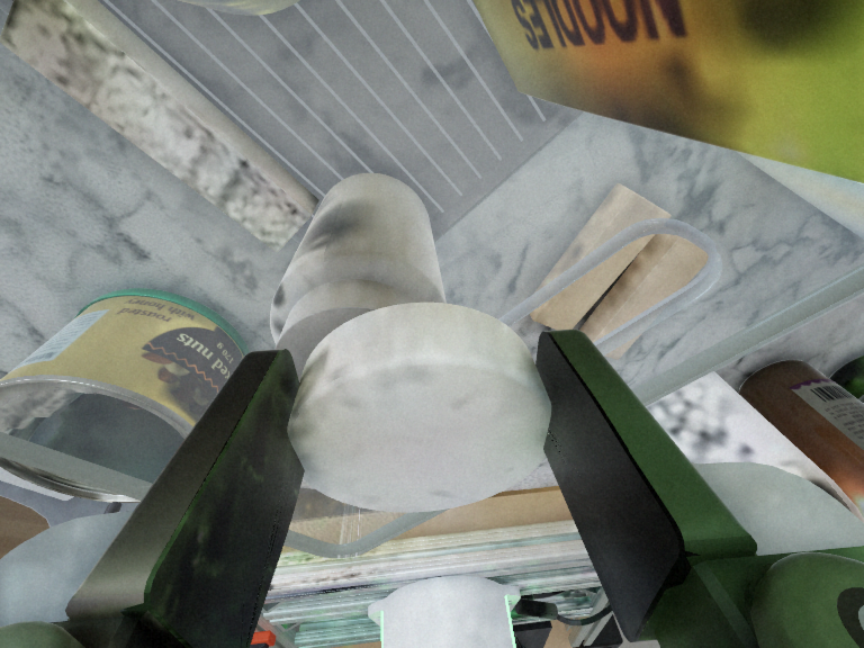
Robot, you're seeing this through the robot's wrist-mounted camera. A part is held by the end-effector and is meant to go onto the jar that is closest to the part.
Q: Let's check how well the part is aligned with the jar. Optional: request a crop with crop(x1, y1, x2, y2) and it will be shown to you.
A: crop(190, 30, 700, 540)
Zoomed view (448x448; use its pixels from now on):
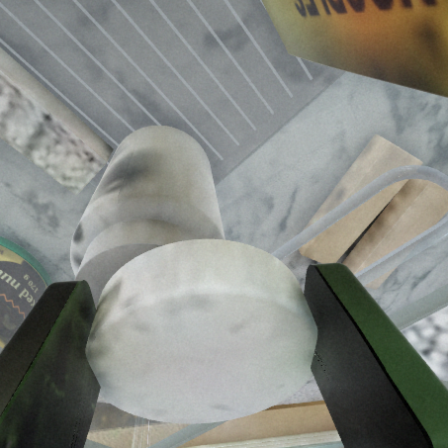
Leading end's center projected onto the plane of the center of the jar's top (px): x=199, y=275
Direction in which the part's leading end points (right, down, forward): [-0.07, -0.62, 0.78]
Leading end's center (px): x=202, y=319
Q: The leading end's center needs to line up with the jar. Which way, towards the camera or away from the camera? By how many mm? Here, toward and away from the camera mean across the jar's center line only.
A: Away, 10.6 mm
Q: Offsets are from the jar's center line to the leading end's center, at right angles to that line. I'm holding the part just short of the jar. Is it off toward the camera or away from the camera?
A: It's off toward the camera.
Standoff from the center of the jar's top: 16.4 mm
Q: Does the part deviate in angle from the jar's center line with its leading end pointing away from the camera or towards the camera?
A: Towards
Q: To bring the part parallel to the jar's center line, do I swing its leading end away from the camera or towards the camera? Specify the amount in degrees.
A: Away, 2°
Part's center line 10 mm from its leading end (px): x=204, y=356
